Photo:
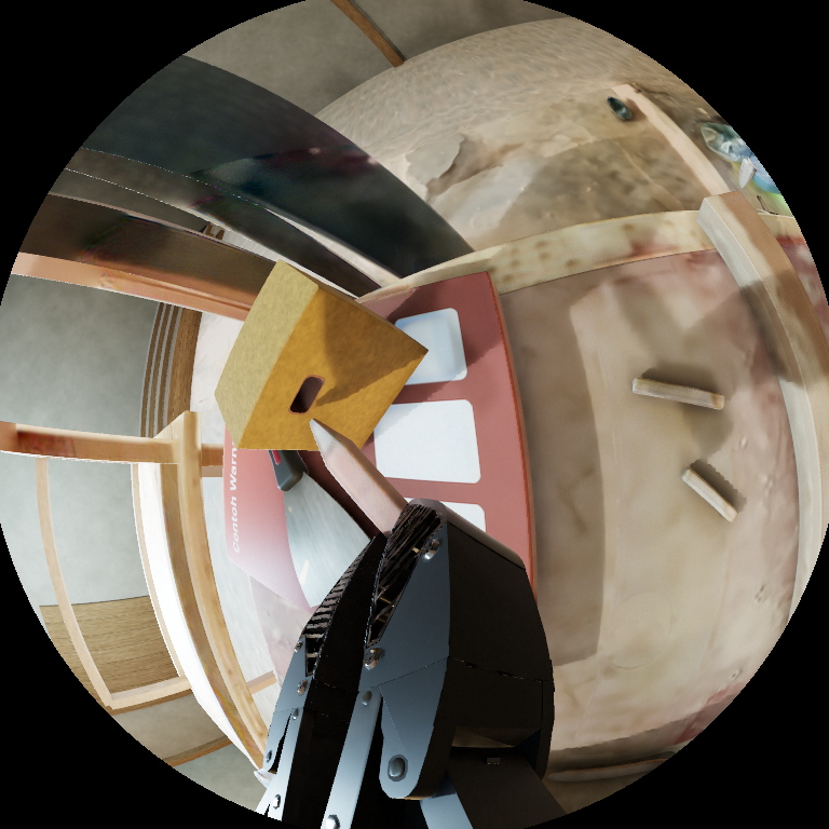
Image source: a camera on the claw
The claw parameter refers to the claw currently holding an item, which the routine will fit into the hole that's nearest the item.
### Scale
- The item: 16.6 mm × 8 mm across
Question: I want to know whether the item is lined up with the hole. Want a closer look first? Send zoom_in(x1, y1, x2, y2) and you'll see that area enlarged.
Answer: zoom_in(270, 340, 440, 510)
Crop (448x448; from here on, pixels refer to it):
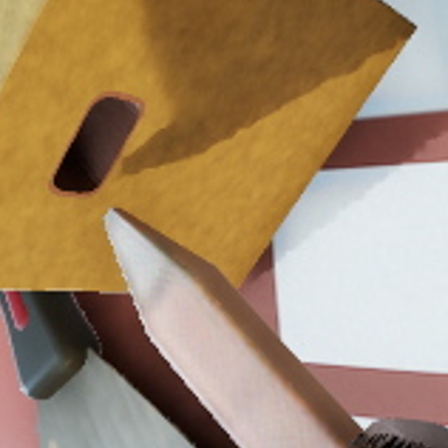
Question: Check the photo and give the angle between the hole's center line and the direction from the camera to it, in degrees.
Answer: 47°
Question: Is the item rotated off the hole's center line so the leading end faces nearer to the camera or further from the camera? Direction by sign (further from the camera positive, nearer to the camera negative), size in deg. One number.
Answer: -9
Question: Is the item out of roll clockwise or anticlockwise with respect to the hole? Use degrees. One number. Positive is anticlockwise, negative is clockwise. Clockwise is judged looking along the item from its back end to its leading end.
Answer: 2
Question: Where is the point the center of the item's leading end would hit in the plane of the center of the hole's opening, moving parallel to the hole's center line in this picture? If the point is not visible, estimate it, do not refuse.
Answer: (92, 188)
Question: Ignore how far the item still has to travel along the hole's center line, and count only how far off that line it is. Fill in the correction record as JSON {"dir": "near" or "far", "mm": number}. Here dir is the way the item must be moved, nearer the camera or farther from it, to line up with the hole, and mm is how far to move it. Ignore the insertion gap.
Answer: {"dir": "near", "mm": 8.1}
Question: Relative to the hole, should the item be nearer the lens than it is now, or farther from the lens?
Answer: Nearer
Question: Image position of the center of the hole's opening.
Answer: (96, 146)
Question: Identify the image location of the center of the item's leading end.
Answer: (109, 211)
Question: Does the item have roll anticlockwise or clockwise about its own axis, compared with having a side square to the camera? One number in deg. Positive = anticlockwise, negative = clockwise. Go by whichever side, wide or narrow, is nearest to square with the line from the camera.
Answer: 35
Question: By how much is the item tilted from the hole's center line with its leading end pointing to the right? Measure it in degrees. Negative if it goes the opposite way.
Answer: -1
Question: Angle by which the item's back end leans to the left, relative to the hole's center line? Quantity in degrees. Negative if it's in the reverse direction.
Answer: -1
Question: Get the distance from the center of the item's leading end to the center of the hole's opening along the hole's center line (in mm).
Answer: 6.7 mm
